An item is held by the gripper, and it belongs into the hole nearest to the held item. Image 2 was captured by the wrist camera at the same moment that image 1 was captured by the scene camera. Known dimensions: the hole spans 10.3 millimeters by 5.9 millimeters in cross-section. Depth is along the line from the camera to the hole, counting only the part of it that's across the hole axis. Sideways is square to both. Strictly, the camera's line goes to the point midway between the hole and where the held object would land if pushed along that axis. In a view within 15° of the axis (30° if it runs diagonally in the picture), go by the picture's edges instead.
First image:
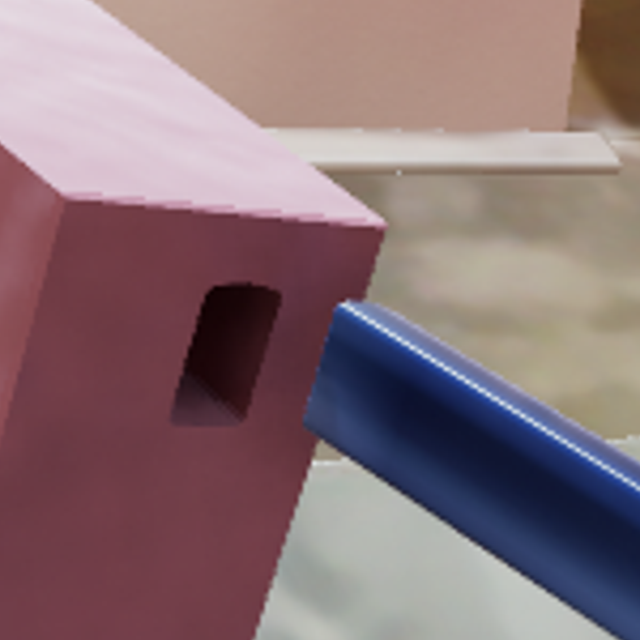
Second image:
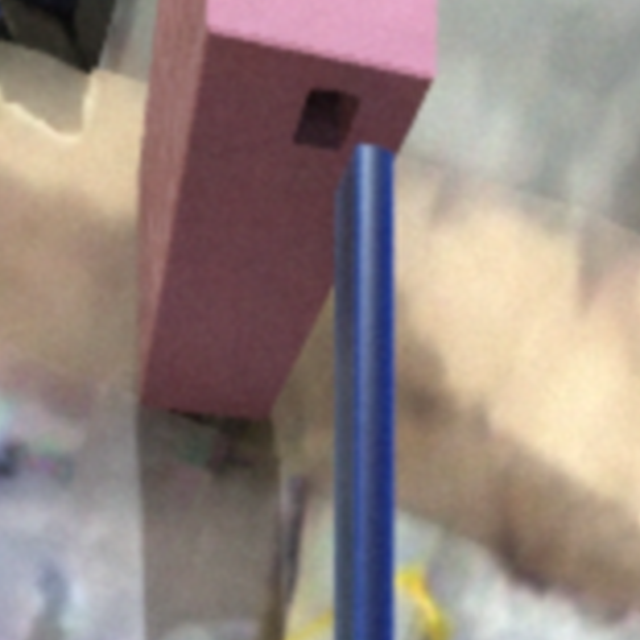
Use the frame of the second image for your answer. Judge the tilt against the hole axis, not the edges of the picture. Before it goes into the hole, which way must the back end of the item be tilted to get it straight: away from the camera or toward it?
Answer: The back end must be tilted 6° away from the camera.

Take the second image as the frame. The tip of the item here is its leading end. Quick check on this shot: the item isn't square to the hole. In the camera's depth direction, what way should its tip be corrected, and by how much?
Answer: Toward the camera, 6°

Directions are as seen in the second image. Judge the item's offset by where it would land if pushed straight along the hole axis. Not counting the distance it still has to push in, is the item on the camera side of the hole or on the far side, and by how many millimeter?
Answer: On the camera side, 1.9 mm.

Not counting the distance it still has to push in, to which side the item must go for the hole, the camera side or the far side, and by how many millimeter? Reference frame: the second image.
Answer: To the far side, 1.9 mm.

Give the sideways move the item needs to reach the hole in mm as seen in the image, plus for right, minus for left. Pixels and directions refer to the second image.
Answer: -4.3 mm

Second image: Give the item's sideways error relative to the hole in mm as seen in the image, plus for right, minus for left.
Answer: +4.3 mm
